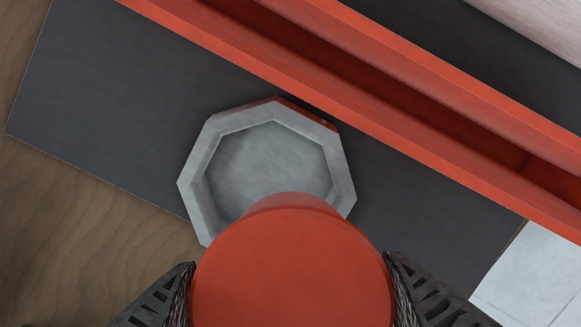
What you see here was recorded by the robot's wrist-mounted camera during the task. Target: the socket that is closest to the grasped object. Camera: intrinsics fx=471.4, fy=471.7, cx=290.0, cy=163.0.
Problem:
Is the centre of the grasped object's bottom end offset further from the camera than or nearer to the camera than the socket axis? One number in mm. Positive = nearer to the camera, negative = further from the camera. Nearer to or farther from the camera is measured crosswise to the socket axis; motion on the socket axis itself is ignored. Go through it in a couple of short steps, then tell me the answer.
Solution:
Leading end at x=291, y=250, socket at x=266, y=190
Gap along the axis ≈ 30.2 mm
Pushed straight in, it lands at x=291, y=209
Its miss has a component of 17.2 px further from the camera
Scale that way ≈ 2.93 px/mm
Offset = 17.2 / 2.93 = 5.9 mm
=> -5.9
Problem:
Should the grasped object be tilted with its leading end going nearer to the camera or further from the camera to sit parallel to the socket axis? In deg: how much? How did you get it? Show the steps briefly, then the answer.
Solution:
If it were straight, the grasped object would be seen about 26° from end-on
It's seen about 20° from end-on
Its rear end leans 26 - 20 = 6° nearer to the camera, so its leading end points further from the camera
=> 6° nearer
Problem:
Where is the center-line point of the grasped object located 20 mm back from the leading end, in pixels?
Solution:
x=291, y=281
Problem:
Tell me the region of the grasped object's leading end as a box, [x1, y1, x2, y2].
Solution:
[229, 190, 352, 308]
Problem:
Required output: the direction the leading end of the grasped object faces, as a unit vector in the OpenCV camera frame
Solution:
[0.00, -0.16, 0.99]
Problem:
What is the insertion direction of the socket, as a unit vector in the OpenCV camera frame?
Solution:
[0.00, -0.26, 0.97]
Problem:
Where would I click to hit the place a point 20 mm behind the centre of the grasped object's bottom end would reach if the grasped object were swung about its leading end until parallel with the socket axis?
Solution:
x=291, y=290
